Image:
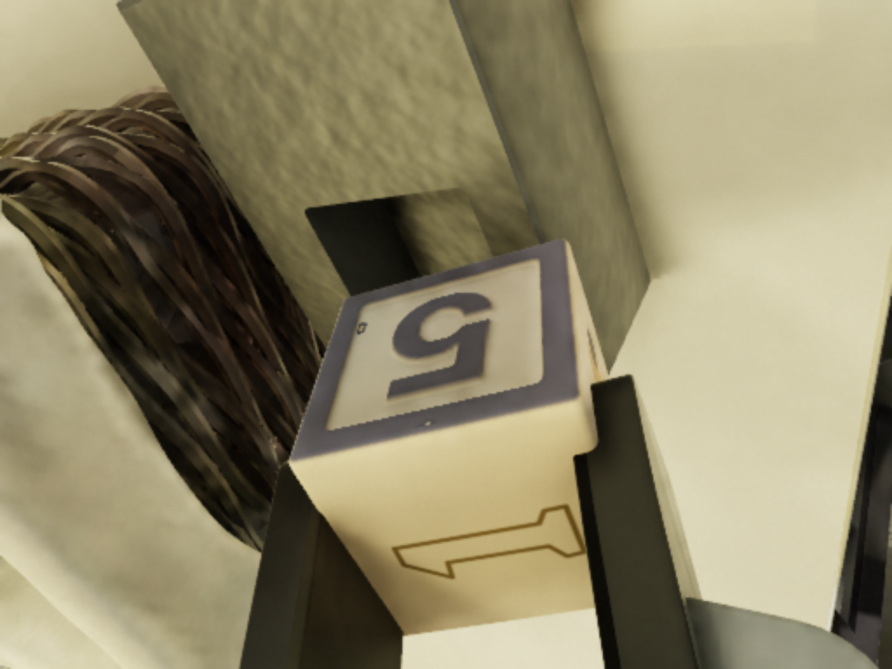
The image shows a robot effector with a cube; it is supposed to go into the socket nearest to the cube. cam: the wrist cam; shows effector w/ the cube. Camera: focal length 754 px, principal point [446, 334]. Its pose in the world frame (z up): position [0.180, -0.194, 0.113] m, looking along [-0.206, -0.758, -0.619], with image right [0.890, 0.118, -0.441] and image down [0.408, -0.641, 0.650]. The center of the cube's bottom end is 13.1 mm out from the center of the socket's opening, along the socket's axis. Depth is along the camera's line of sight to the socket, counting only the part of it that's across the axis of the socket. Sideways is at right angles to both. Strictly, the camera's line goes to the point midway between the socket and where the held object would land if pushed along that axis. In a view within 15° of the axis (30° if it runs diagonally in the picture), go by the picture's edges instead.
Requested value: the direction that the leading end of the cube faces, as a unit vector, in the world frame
[-0.34, -0.24, -0.91]

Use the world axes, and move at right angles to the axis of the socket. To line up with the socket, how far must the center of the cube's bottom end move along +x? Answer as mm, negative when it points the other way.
-16.9

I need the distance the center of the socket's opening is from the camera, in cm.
12.0 cm

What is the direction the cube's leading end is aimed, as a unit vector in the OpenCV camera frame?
[0.07, -0.58, 0.81]

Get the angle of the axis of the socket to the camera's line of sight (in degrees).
50 degrees

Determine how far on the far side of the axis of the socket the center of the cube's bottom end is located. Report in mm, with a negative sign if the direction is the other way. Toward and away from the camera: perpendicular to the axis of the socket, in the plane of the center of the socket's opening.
-10.7

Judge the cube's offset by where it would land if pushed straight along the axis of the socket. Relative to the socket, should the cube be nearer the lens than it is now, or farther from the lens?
Farther

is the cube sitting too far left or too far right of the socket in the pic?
too far right

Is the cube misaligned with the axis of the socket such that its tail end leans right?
Yes

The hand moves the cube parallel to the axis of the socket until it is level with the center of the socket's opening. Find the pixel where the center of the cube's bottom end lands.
[523, 299]

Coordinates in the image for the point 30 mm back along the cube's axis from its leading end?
[478, 533]

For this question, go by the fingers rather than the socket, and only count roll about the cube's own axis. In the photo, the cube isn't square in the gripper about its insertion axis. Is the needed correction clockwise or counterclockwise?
Counterclockwise

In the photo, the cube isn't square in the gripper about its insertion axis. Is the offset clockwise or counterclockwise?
Clockwise

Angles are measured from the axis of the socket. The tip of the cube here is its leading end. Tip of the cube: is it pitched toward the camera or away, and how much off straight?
Away, 19°

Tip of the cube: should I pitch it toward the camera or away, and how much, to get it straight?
Toward, 19°

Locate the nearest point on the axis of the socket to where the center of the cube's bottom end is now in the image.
[376, 338]

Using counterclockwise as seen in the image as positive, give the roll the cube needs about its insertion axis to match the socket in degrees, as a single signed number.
2

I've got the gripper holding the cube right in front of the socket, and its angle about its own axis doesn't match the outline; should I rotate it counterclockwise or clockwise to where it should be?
Rotate it 2° counterclockwise.

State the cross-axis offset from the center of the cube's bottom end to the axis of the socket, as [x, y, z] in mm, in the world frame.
[-16.9, -6.4, 0.0]

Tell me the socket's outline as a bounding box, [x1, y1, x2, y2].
[301, 186, 536, 360]

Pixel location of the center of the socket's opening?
[418, 284]
